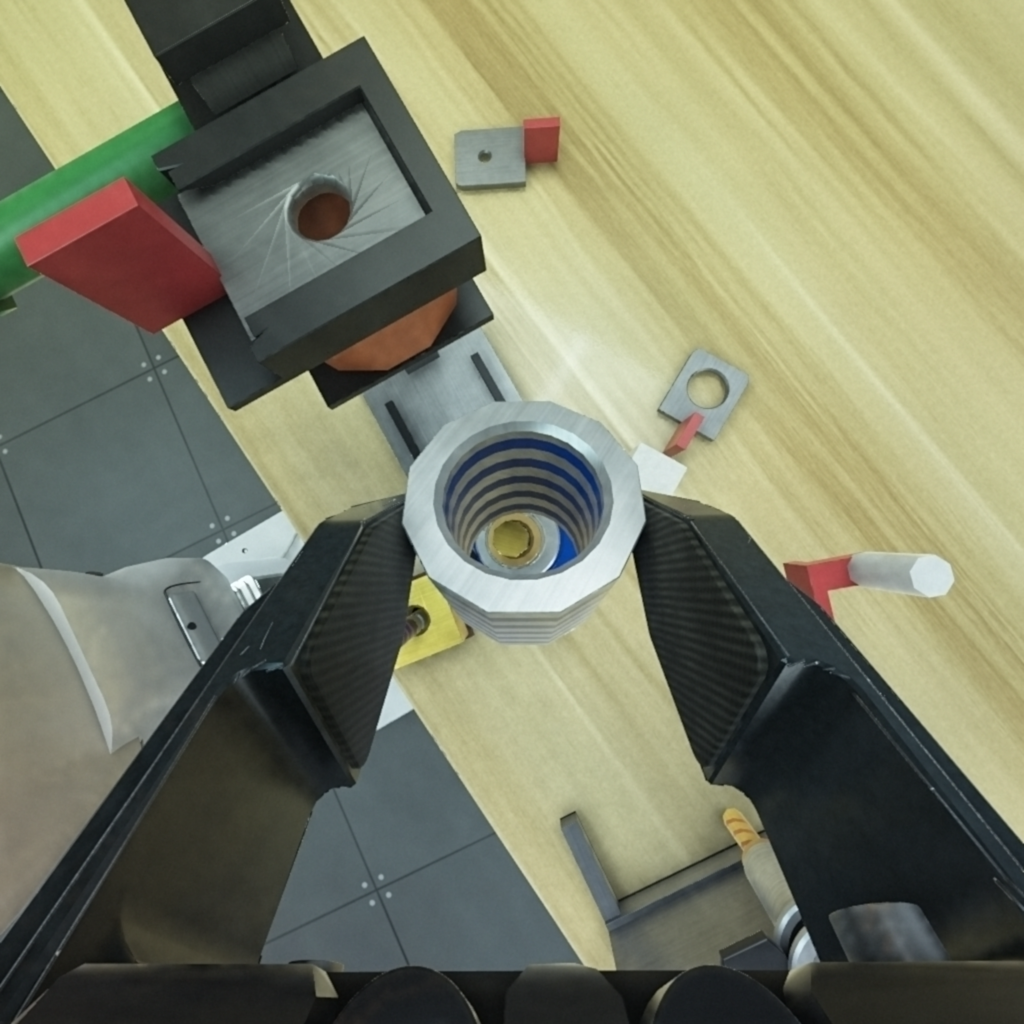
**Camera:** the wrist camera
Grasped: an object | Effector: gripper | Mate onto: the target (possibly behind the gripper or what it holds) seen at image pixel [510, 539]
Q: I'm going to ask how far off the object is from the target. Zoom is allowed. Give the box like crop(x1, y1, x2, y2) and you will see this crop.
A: crop(380, 490, 610, 720)
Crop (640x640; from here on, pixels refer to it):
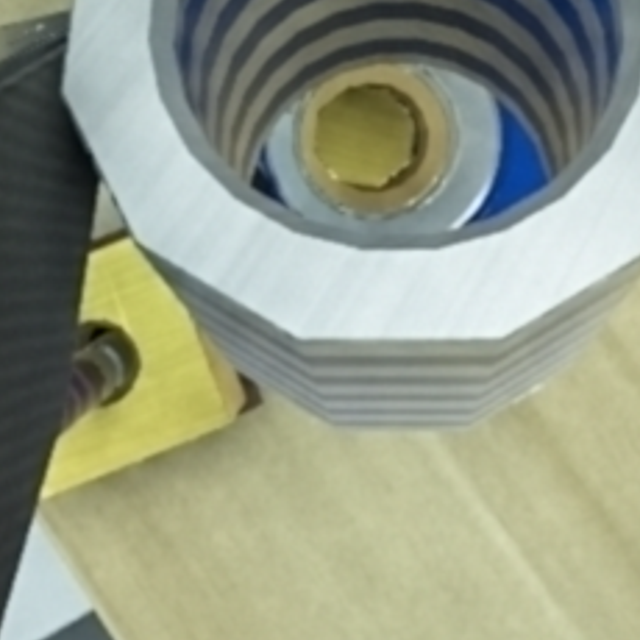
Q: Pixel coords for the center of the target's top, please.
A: (363, 136)
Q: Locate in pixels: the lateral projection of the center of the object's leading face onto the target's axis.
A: (359, 137)
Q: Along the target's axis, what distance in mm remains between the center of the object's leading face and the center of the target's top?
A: Hard to tell from nearly end-on: about 1 to 15 mm. A look from the side would settle it.
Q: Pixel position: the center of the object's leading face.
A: (399, 204)
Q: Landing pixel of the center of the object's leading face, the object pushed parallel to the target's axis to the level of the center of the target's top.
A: (400, 198)
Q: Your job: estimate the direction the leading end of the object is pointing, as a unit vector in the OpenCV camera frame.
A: [0.03, 0.43, 0.90]
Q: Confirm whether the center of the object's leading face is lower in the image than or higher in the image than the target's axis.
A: lower
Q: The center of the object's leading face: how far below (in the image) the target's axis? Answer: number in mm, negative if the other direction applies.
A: 7
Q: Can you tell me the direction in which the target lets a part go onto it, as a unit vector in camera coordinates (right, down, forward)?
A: [0.04, 0.06, 1.00]
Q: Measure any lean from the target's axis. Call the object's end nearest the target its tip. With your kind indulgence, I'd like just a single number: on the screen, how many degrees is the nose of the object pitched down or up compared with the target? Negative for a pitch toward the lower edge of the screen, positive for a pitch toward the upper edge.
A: -22°
